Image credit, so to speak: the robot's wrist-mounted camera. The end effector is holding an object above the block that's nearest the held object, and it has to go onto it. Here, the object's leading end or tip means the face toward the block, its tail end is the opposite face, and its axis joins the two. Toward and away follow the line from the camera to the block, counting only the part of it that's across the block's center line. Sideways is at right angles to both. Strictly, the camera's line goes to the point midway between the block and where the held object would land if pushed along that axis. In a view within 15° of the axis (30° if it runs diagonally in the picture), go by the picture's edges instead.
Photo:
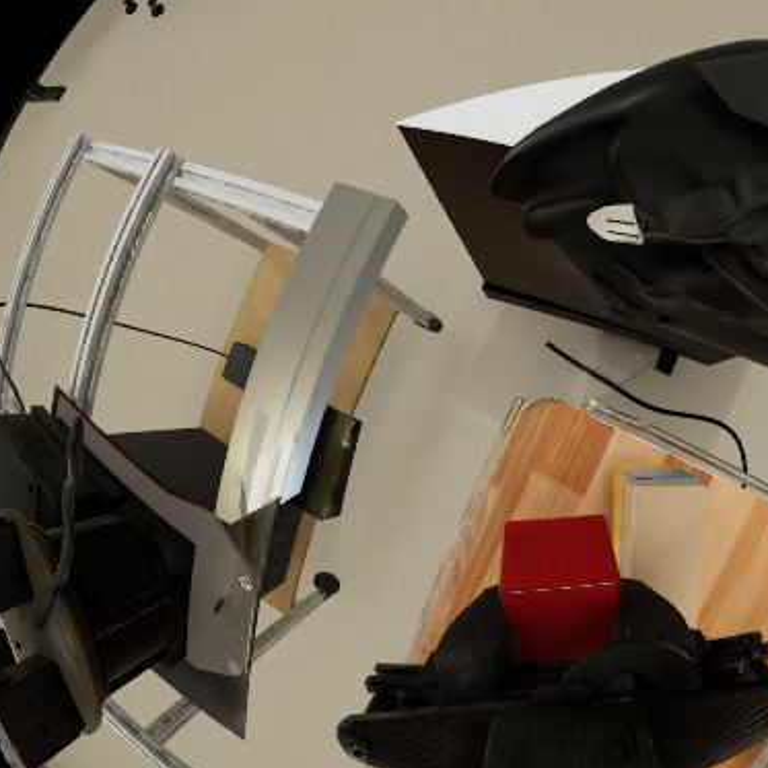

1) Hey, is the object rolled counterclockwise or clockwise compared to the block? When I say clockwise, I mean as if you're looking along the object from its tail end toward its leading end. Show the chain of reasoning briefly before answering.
Across its leading end, its midline runs from (518, 591) to (608, 584)
Matched to the block, that would run from (518, 588) to (608, 587)
So it's rolled about 5° counterclockwise
Answer: counterclockwise

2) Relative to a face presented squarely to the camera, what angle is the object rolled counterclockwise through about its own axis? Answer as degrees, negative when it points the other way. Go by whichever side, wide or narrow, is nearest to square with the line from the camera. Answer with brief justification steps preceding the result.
Across its leading end, its midline runs from (518, 591) to (608, 584)
Square to the camera, that would run from (518, 590) to (608, 585)
So it's rolled about 2° counterclockwise
Answer: 2

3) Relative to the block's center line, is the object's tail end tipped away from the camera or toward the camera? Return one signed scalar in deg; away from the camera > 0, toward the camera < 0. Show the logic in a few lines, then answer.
Leading end at (563, 588)
20 mm back along its center line: (566, 634)
If it were straight, that would be at (564, 614)
The difference has a component of 22.1 px away from the camera
At about 3.01 px/mm, that's 22.1 / 3.01 = 7.3 mm
Its tail end leans asin(7.3 / 20) = 21° that way, so its leading end points toward the camera
Answer: 21

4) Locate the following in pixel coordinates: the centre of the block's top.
(667, 562)

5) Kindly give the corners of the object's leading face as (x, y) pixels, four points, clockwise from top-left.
(504, 518), (605, 510), (609, 640), (530, 647)

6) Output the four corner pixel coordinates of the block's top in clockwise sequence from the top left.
(631, 486), (707, 485), (697, 628), (627, 633)

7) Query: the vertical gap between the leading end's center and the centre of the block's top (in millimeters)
21.1 mm

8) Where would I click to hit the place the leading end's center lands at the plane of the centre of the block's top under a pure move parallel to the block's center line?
(562, 567)
